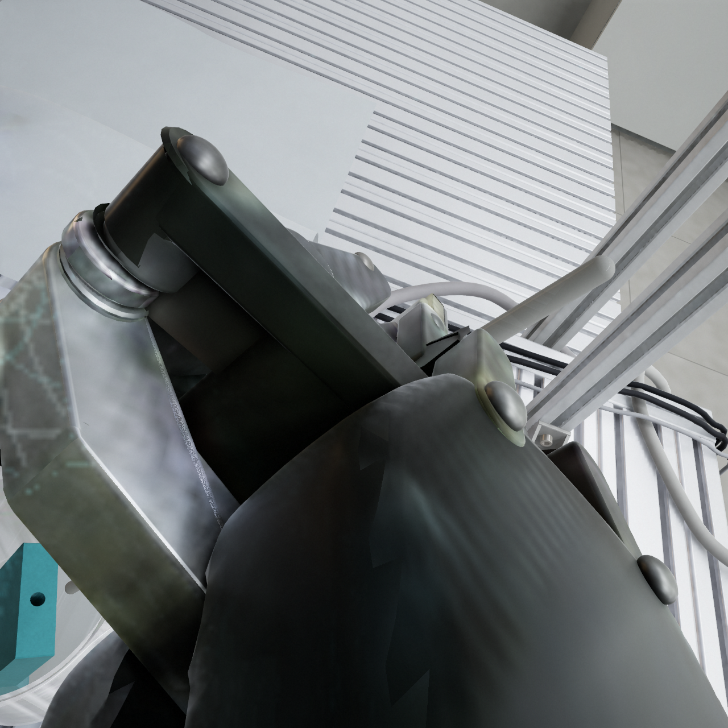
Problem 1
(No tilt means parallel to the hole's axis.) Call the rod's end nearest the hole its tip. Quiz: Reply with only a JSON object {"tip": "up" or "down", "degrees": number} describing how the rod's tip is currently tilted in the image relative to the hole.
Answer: {"tip": "up", "degrees": 4}

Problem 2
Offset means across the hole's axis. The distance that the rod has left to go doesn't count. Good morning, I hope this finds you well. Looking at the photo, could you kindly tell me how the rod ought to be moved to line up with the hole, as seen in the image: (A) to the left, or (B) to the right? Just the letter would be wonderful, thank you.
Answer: A

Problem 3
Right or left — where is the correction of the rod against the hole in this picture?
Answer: Left

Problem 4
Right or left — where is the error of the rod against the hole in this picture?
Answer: Right

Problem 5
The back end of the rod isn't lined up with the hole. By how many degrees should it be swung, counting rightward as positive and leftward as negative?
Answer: -4°

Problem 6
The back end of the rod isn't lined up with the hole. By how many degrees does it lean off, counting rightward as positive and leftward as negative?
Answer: +4°

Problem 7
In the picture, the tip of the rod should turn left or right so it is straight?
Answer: right

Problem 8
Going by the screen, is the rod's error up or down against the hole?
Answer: The error is down on the screen.
